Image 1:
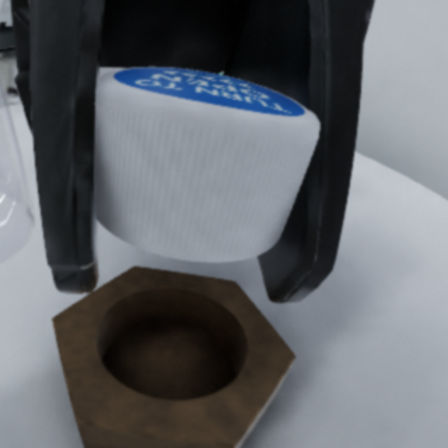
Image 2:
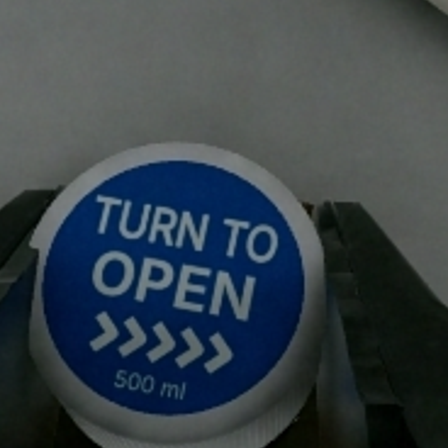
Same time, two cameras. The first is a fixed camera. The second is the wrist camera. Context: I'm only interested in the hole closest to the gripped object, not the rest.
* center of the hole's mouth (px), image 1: (172, 335)
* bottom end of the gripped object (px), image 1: (188, 200)
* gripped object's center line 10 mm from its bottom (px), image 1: (200, 141)
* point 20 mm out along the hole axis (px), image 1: (183, 252)
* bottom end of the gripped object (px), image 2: (184, 329)
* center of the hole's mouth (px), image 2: (192, 352)
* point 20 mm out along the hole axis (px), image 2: (187, 334)
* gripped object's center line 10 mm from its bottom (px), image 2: (178, 305)
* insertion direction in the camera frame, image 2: [-0.01, 0.26, 0.96]
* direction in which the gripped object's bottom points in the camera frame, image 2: [0.02, 0.38, 0.93]
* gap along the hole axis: 29.4 mm
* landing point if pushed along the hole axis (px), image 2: (193, 355)
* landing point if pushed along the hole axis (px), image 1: (172, 334)
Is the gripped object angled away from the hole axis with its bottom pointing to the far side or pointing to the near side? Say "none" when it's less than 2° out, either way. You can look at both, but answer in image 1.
far side
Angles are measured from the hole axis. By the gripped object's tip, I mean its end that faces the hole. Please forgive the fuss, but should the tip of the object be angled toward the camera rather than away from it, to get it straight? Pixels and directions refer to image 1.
Yes
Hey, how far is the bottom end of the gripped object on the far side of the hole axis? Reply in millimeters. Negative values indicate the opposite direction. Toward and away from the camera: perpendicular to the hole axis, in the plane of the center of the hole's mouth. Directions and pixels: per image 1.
0.4
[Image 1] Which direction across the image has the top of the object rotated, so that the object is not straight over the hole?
Right
